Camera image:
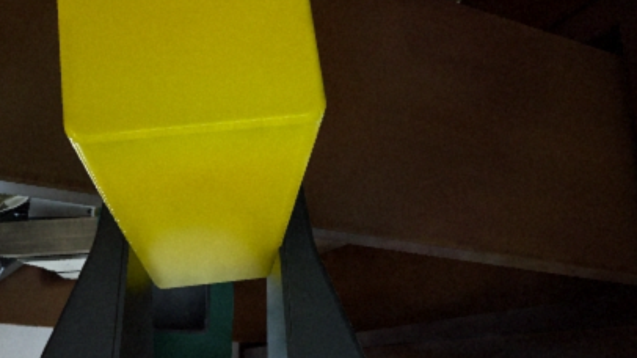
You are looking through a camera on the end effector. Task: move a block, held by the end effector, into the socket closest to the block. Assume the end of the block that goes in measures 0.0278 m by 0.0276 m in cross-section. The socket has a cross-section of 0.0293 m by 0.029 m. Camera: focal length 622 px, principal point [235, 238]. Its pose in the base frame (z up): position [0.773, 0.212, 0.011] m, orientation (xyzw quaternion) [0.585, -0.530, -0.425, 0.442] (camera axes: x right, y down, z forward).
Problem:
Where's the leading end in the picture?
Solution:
[207, 226]
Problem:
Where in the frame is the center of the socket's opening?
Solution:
[167, 289]
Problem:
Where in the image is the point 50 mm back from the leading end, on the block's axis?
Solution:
[200, 139]
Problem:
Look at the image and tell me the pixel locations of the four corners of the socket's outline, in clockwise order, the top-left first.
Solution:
[130, 248], [208, 252], [205, 330], [125, 328]
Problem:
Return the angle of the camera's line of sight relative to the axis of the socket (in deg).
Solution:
10 deg
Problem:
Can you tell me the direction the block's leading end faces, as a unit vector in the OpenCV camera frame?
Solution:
[-0.02, 0.25, 0.97]
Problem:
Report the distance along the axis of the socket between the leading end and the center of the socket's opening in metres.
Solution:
Hard to tell when looking along the axis: about 0.0810 to 0.1050 m. A look from the side would settle it.
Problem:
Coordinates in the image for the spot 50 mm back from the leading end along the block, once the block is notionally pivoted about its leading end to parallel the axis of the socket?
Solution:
[218, 141]
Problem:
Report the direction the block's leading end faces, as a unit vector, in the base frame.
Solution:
[-1.00, -0.06, 0.00]
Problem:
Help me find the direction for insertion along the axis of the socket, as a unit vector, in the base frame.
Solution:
[-1.00, 0.00, 0.00]
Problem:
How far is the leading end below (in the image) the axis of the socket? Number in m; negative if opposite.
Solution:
-0.0006
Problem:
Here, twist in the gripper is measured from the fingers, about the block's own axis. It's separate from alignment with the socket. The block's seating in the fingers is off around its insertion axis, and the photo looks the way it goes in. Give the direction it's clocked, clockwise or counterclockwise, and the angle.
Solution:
counterclockwise, 7°
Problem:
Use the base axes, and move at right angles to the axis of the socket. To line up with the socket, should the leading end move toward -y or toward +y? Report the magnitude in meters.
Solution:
+y, 0.0118 m
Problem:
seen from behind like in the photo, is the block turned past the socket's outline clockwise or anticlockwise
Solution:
anticlockwise
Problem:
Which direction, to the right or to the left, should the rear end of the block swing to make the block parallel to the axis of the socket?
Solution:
Right
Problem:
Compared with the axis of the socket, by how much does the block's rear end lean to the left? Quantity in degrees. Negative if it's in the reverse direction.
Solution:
3
